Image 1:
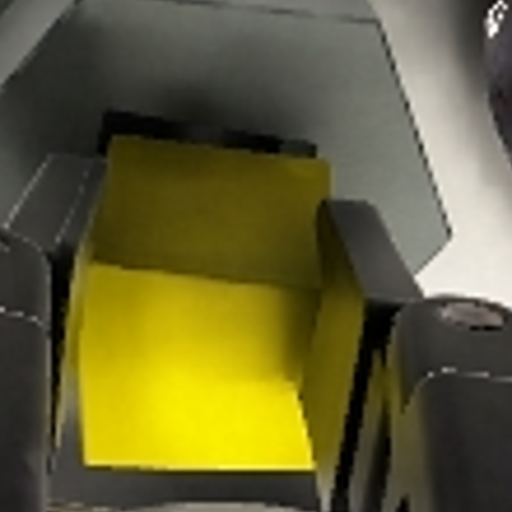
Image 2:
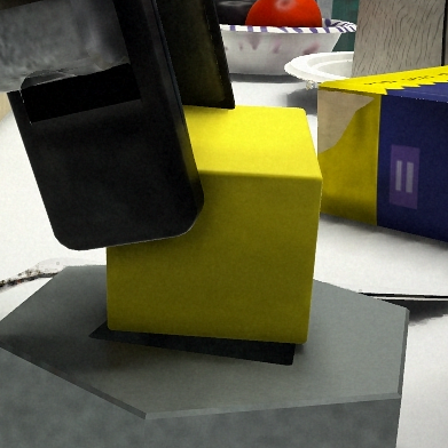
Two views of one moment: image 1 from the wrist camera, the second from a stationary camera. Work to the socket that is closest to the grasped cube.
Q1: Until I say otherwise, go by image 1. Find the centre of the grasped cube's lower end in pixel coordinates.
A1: [219, 241]
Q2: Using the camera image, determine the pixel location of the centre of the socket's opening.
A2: [194, 224]
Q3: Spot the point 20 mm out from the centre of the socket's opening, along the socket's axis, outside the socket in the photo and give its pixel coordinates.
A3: [213, 314]
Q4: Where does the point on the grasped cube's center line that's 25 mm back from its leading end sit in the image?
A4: [201, 360]
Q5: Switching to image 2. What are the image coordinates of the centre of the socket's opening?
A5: [207, 319]
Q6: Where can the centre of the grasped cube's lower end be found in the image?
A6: [211, 293]
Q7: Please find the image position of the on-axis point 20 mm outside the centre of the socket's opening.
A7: [213, 203]
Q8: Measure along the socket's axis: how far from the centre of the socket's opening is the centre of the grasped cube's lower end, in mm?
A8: 3.7 mm
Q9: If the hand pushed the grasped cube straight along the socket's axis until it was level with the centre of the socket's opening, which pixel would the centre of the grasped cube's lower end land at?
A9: [210, 313]
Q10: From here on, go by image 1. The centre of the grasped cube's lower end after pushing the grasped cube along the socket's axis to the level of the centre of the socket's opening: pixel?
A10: [216, 226]
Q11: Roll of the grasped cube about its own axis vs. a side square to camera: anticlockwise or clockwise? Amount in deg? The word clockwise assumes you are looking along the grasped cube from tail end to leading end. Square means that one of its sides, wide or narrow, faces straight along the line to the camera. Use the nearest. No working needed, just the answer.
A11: Anticlockwise, 6°
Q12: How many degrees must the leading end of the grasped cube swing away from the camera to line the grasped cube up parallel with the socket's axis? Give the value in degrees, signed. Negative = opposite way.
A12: -3
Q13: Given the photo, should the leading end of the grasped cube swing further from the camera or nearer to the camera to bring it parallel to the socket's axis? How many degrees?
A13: Nearer, 3°
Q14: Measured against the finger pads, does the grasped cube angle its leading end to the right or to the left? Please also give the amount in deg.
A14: Right, 2°
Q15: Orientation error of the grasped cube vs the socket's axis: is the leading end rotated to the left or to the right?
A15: Right
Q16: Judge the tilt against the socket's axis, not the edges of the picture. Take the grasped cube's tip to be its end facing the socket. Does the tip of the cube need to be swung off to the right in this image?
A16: No.
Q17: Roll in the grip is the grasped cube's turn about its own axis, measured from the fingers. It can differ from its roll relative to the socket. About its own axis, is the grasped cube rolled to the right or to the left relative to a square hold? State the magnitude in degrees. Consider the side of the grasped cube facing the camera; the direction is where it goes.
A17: Left, 8°
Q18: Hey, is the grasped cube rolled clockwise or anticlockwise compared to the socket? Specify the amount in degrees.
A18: Anticlockwise, 9°
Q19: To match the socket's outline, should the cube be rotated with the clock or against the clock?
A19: with
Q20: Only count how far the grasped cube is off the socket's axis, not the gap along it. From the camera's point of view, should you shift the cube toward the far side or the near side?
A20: The near side
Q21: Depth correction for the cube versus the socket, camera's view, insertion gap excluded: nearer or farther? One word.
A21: nearer
